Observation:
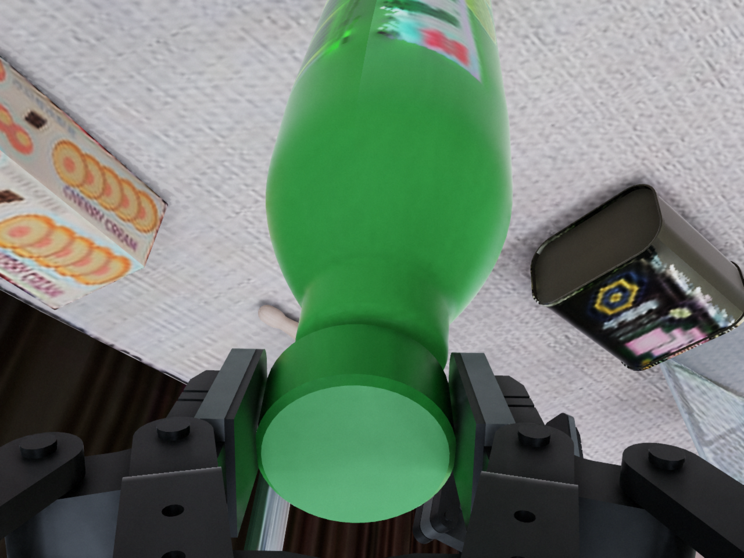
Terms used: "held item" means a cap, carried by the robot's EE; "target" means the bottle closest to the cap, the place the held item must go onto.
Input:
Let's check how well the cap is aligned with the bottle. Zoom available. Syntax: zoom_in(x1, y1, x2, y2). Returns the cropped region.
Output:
zoom_in(200, 200, 510, 510)
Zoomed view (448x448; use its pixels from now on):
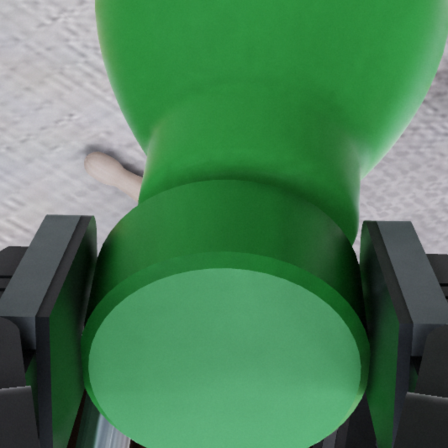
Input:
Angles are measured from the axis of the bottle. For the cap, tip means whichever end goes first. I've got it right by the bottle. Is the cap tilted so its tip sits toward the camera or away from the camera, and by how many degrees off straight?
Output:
Tip away from the camera, 16°
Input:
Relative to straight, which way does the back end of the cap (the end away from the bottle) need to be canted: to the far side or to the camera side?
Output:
Far side
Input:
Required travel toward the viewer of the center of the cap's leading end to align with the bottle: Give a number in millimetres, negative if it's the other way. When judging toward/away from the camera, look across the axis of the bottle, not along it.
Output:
4
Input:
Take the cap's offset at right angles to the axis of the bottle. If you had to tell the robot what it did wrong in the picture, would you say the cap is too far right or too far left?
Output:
I'd say it's too far left.
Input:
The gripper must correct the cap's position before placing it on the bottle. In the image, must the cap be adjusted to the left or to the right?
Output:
To the right
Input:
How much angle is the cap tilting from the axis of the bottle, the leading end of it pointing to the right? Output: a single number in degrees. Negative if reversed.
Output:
-3
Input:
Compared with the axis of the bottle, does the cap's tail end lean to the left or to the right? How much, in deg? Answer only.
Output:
3° right
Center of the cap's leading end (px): [227, 289]
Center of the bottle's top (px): [246, 231]
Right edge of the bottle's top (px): [355, 245]
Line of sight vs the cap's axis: 41°
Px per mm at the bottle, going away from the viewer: 3.9
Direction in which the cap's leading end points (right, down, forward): [0.01, -0.52, 0.85]
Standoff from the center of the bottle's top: 8 mm
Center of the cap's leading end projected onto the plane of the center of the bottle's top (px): [233, 246]
